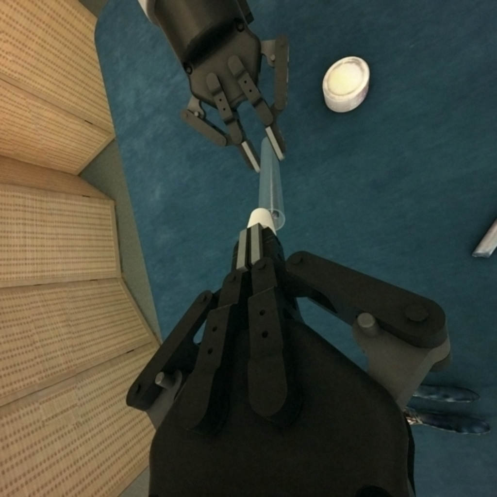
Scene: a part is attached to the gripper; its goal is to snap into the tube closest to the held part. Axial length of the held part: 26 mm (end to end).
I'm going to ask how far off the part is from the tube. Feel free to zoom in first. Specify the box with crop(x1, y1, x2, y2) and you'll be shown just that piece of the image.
crop(200, 180, 300, 280)
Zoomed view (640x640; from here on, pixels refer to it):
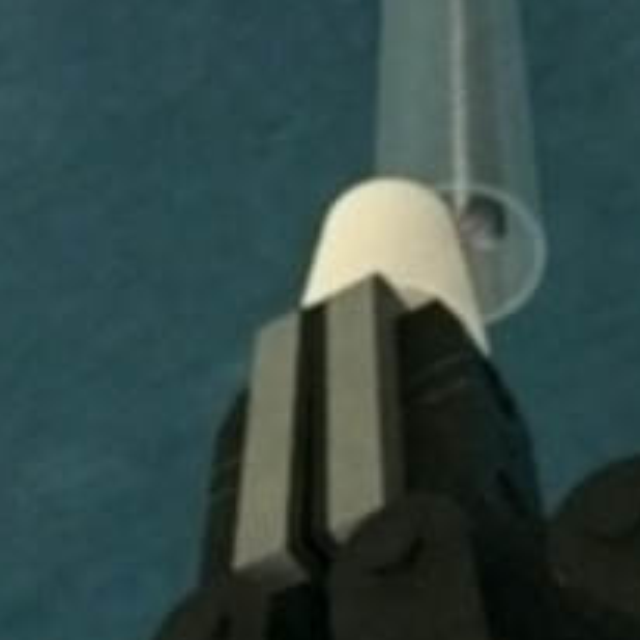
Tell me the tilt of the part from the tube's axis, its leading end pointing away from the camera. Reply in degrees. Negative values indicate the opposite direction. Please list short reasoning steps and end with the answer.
If it were straight, the part would be seen about 32° from end-on
It's seen about 32° from end-on
Its tail end leans 32 - 32 = 0°
=> 0
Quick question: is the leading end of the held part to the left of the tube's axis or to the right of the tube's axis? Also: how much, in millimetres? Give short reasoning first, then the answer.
Leading end at (389,232), tube at (458,260)
Gap along the axis ≈ 1.7 mm
Pushed straight in, it lands at (389,225)
Its miss has a component of 68.3 px to the left
Scale that way ≈ 8.33 px/mm
Offset = 68.3 / 8.33 = 8.2 mm
=> 8.2 mm left
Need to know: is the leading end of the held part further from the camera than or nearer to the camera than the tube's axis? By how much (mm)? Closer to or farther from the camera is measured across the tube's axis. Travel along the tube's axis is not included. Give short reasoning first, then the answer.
Leading end at (389,232), tube at (458,260)
Gap along the axis ≈ 1.7 mm
Pushed straight in, it lands at (389,225)
Its miss has a component of 35.8 px nearer to the camera
Scale that way ≈ 7.07 px/mm
Offset = 35.8 / 7.07 = 5.1 mm
=> 5.1 mm nearer
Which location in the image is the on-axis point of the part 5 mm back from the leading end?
(389,256)
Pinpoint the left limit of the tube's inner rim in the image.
(380,261)
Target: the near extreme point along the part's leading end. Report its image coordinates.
(388,176)
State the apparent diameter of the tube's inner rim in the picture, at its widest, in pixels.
154
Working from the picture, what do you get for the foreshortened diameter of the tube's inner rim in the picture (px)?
129
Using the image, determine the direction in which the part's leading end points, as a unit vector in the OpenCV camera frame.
[0.04, -0.64, 0.76]
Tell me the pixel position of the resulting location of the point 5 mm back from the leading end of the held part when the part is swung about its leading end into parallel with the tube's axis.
(388,255)
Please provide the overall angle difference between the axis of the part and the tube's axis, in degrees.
1
